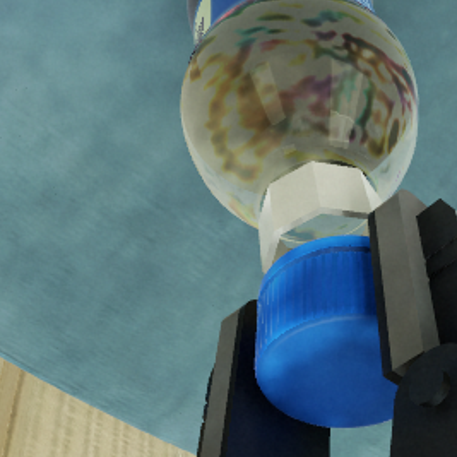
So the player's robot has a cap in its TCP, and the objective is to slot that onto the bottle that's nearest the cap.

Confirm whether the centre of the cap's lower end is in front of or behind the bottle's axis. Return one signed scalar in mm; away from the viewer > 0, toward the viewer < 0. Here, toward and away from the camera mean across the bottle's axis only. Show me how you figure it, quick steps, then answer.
Leading end at x=345, y=300, bottle at x=329, y=259
Gap along the axis ≈ 11.0 mm
Pushed straight on, it lands at x=337, y=260
Its miss has a component of 2.2 px away from the viewer
Scale that way ≈ 3.93 px/mm
Offset = 2.2 / 3.93 = 0.6 mm
Answer: +0.6
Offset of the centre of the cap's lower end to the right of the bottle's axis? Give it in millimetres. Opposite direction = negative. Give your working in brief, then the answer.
Leading end at x=345, y=300, bottle at x=329, y=259
Gap along the axis ≈ 11.0 mm
Pushed straight on, it lands at x=337, y=260
Its miss has a component of 8.0 px to the right
Scale that way ≈ 5.37 px/mm
Offset = 8.0 / 5.37 = 1.5 mm
Answer: +1.5
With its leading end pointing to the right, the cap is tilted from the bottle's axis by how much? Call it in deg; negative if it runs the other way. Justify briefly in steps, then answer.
Leading end at x=345, y=300
10 mm back along its center line: x=347, y=342
If it were straight, that would be at x=354, y=342
The difference has a component of 6.8 px to the left
At about 6.1 px/mm, that's 6.8 / 6.1 = 1.1 mm
Its tail end leans asin(1.1 / 10) = 6° that way, so its leading end points to the right
Answer: +6
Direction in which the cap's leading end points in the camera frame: [0.01, -0.43, 0.90]
